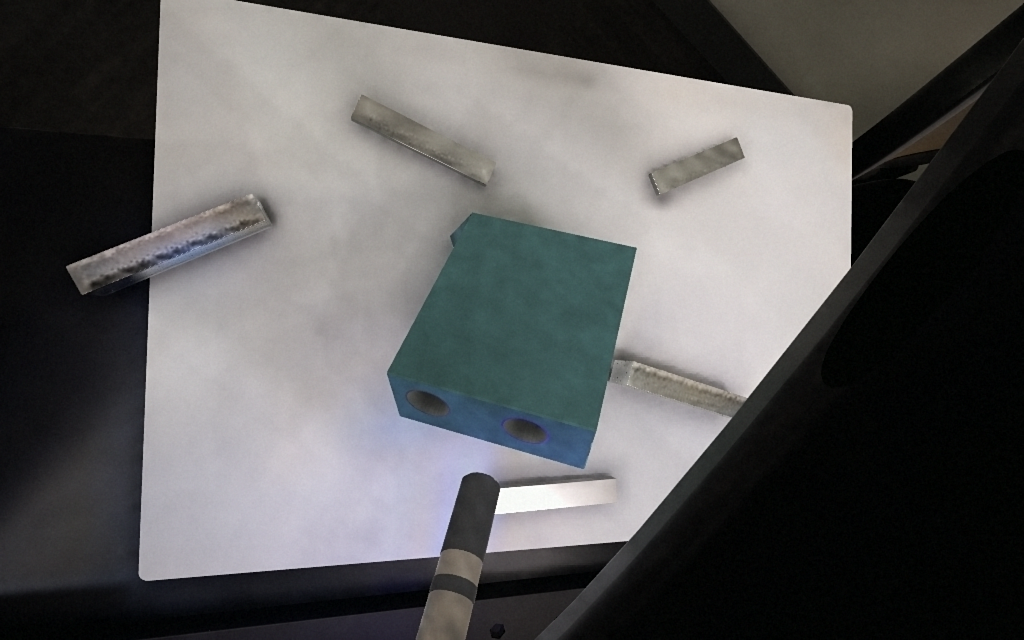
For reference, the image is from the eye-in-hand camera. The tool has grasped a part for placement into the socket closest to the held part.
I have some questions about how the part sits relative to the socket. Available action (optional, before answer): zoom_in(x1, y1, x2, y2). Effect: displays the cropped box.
zoom_in(390, 330, 620, 560)
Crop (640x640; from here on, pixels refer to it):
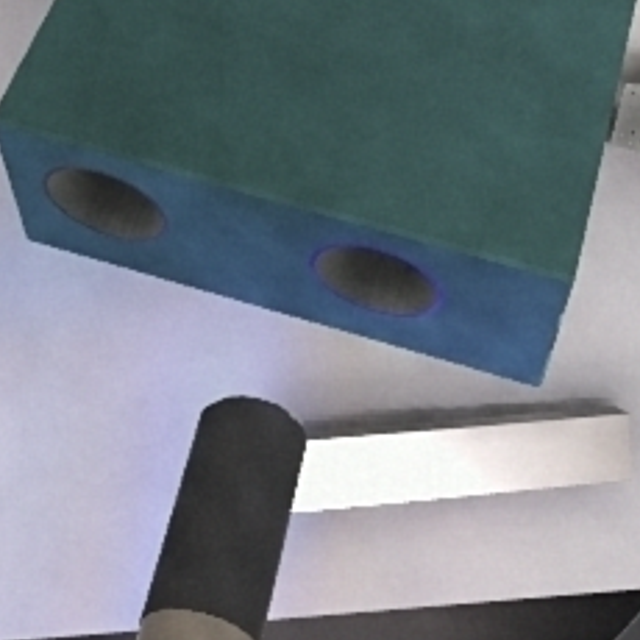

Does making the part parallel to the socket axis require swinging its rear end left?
yes

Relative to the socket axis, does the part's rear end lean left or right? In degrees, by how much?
4° right
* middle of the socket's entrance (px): (376, 281)
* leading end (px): (255, 423)
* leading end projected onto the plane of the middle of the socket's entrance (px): (308, 269)

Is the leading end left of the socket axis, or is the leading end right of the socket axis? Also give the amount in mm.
6 mm left

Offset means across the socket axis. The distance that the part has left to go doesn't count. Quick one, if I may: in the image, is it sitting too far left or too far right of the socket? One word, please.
left

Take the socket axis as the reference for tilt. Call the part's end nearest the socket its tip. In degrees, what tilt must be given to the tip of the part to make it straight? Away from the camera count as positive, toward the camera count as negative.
-10°

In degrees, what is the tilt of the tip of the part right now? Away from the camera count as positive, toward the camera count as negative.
+10°
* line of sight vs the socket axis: 64°

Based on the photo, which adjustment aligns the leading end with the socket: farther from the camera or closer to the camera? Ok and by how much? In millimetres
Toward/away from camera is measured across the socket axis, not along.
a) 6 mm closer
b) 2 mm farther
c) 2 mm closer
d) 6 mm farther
c

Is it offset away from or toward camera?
Away
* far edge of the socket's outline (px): (366, 307)
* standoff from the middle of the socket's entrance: 15 mm
